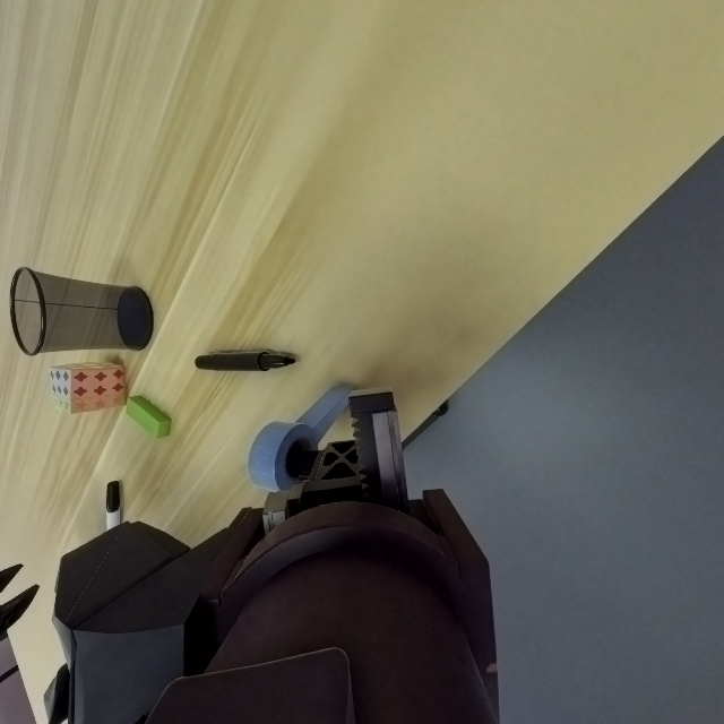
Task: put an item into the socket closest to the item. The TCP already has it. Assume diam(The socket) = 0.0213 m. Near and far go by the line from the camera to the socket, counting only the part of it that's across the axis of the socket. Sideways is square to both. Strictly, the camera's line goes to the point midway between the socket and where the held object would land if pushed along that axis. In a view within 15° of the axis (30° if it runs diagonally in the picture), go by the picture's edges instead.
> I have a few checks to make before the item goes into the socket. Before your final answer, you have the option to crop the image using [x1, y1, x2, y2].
[230, 400, 350, 520]
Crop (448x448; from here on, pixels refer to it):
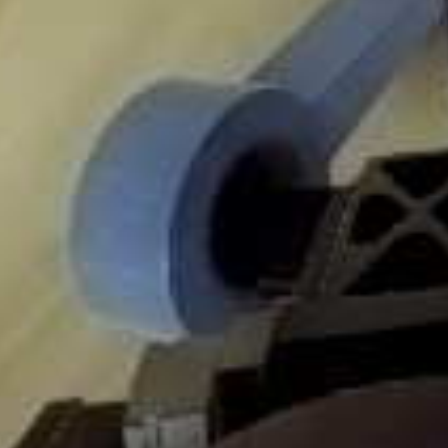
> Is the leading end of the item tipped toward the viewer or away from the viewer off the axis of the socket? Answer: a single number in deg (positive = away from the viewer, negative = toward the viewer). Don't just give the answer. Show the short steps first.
Leading end at [285, 246]
10 mm back along its center line: [343, 248]
If it were straight, that would be at [339, 257]
The difference has a component of 2.3 px away from the viewer
At about 3.54 px/mm, that's 2.3 / 3.54 = 0.6 mm
Its tail end leans asin(0.6 / 10) = 3° that way, so its leading end points toward the viewer
Final answer: -3
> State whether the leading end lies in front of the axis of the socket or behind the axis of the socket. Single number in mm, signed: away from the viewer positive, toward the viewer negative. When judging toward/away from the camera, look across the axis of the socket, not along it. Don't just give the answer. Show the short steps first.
Leading end at [285, 246], socket at [258, 215]
Gap along the axis ≈ 2.6 mm
Pushed straight in, it lands at [272, 243]
Its miss has a component of 20.5 px away from the viewer
Scale that way ≈ 3.88 px/mm
Offset = 20.5 / 3.88 = 5.3 mm
Final answer: 5.3
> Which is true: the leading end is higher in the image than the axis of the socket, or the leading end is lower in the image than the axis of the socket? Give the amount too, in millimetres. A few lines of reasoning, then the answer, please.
Leading end at [285, 246], socket at [258, 215]
Gap along the axis ≈ 2.6 mm
Pushed straight in, it lands at [272, 243]
Its miss has a component of 25.0 px toward the bottom of the picture
Scale that way ≈ 7.06 px/mm
Offset = 25.0 / 7.06 = 3.5 mm
Final answer: Lower, 3.5 mm
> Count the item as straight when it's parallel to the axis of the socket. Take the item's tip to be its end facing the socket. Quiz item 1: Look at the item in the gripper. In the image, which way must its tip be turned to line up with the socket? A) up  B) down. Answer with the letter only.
A
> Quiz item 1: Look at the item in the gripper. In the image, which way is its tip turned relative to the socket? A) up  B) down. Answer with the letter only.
B
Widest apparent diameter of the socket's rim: 151 px
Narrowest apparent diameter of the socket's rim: 84 px
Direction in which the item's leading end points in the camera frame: [-0.94, 0.09, 0.33]
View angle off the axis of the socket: 53°
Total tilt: 8°
